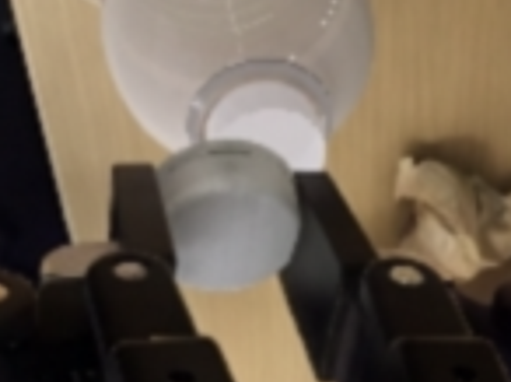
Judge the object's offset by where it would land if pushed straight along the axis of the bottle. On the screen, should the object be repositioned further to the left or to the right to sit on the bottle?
It should be repositioned further to the right.
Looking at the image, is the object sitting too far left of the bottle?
Yes
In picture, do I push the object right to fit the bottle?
Yes
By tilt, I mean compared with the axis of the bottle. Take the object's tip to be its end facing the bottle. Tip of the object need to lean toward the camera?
No
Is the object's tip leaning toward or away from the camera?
It's leaning toward the camera.
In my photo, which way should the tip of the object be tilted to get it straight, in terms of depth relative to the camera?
Away from the camera
